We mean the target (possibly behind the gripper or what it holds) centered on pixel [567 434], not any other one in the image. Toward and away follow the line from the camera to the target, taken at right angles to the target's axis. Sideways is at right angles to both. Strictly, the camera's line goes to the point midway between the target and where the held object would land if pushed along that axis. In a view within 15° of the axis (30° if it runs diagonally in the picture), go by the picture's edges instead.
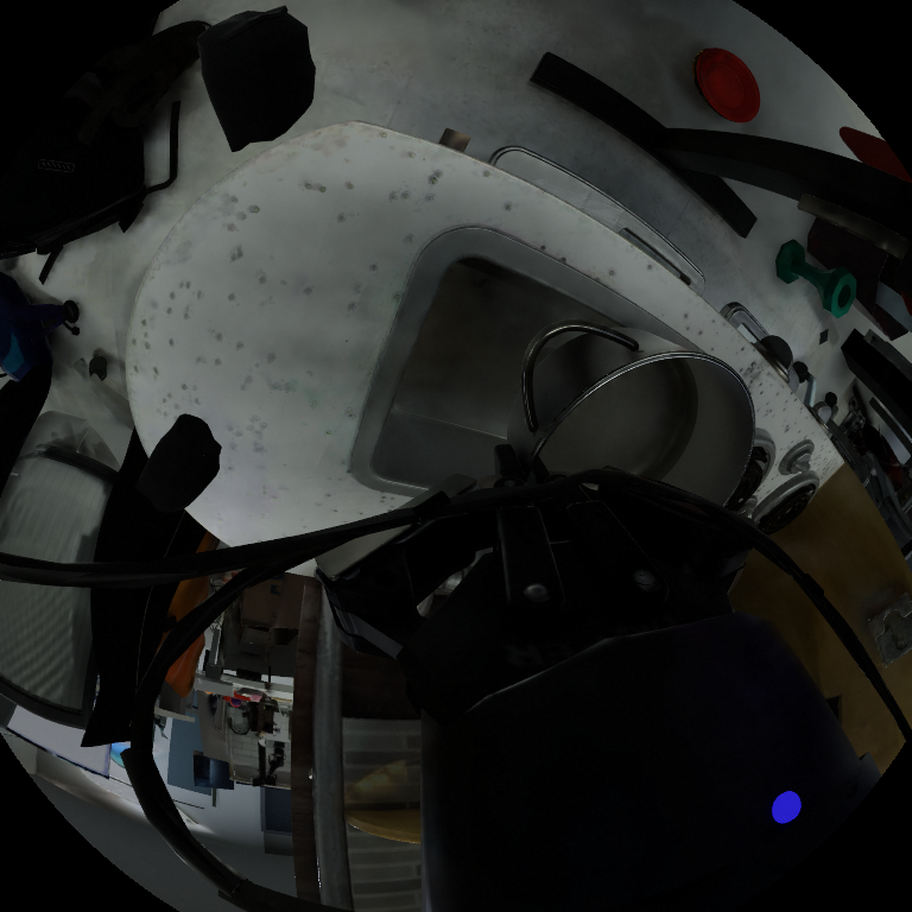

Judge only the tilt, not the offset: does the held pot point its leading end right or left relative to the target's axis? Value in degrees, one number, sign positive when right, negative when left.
-5.9
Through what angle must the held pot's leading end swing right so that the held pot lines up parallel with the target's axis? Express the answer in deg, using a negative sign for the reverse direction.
5.9
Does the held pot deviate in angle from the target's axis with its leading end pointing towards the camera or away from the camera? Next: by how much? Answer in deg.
9.6° away
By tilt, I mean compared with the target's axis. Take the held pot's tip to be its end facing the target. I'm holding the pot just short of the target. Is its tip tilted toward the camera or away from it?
Away from the camera.
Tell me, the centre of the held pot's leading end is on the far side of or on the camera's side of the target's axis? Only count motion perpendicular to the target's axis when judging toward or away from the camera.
camera's side
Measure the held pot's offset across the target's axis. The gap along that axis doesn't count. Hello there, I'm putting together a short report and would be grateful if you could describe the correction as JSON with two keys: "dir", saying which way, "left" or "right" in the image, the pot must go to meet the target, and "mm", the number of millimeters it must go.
{"dir": "left", "mm": 23.3}
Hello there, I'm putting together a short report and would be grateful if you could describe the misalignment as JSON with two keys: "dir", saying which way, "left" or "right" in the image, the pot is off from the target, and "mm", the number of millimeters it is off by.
{"dir": "right", "mm": 23.3}
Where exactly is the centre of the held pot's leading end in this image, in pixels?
(601, 420)
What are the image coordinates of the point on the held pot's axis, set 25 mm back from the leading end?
(619, 443)
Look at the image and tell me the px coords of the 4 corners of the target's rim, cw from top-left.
(455, 247), (733, 399), (611, 523), (365, 477)
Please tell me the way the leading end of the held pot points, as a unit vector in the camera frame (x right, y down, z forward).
[-0.07, -0.57, 0.82]
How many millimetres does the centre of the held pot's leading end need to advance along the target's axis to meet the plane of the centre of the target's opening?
16.8 mm
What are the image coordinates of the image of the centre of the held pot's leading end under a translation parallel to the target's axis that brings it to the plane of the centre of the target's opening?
(592, 402)
